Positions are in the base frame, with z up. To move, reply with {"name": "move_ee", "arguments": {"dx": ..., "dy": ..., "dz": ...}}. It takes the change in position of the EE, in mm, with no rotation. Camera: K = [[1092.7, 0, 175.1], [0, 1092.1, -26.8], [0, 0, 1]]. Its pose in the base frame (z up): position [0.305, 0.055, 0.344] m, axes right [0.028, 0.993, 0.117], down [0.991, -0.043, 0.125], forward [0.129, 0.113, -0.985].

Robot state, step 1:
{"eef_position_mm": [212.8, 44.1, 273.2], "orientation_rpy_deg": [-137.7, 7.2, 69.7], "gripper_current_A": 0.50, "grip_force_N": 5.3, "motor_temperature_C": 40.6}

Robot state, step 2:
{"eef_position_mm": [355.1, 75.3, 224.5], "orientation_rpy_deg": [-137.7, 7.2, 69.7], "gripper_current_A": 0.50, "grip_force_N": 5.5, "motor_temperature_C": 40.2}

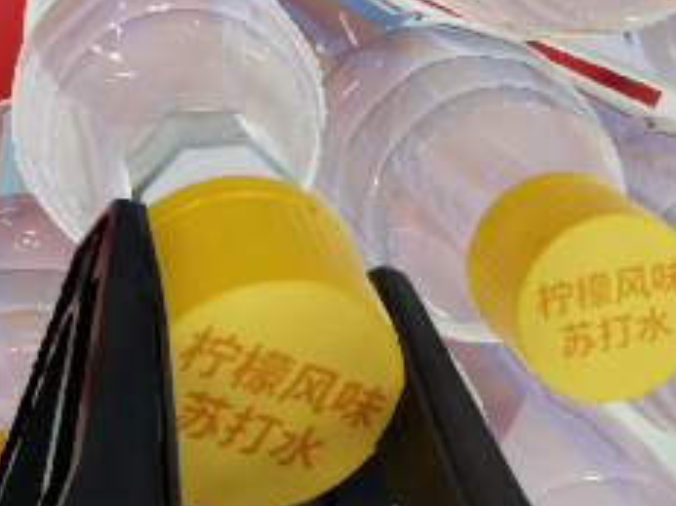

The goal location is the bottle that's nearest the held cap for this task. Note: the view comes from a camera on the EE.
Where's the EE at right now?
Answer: [355.1, 75.3, 224.5]
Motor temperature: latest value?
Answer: 40.2 C
